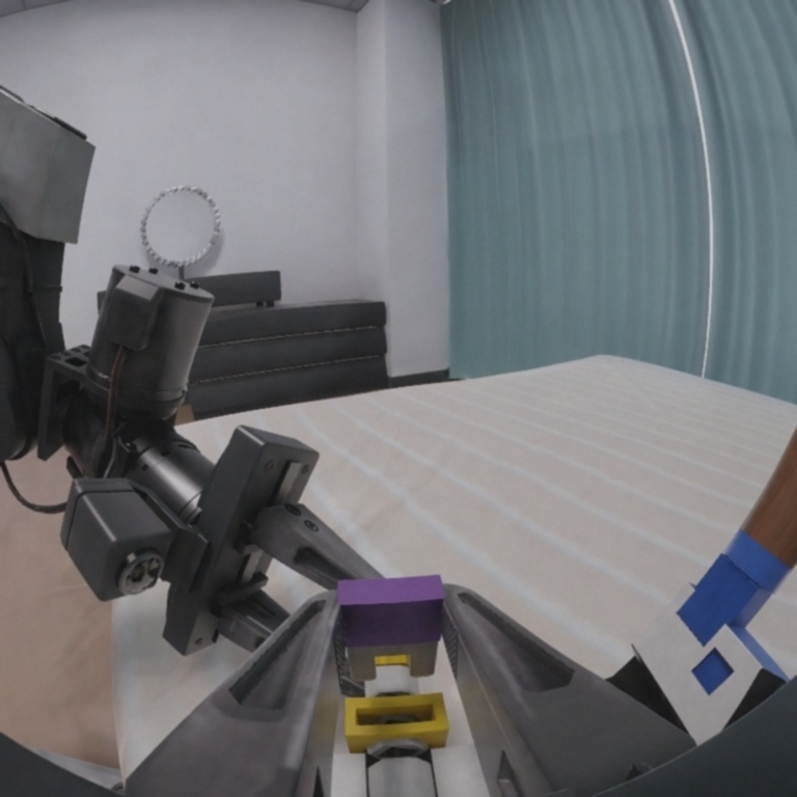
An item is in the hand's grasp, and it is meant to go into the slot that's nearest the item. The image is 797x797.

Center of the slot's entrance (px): (395, 715)
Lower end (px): (393, 677)
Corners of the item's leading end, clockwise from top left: (355, 675), (429, 670), (431, 677), (355, 682)
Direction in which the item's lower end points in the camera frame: [0.00, 0.94, 0.35]
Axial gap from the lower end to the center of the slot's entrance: 14.9 mm
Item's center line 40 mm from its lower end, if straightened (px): (390, 588)
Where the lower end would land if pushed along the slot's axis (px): (393, 699)
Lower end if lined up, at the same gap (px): (394, 694)
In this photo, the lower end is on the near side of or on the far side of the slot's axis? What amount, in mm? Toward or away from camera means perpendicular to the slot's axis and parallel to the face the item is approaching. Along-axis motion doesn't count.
Far side, 6.4 mm
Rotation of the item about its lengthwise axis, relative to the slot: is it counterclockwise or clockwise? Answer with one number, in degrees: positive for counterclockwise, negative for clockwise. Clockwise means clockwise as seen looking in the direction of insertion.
1
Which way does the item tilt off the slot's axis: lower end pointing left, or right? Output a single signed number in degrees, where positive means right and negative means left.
0
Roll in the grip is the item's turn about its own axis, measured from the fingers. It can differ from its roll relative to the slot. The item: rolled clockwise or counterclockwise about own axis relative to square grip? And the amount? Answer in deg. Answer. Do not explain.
Counterclockwise, 1 degree
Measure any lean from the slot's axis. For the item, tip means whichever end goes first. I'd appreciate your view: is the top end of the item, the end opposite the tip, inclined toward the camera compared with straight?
Yes
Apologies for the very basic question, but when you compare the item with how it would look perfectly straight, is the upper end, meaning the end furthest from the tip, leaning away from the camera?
No
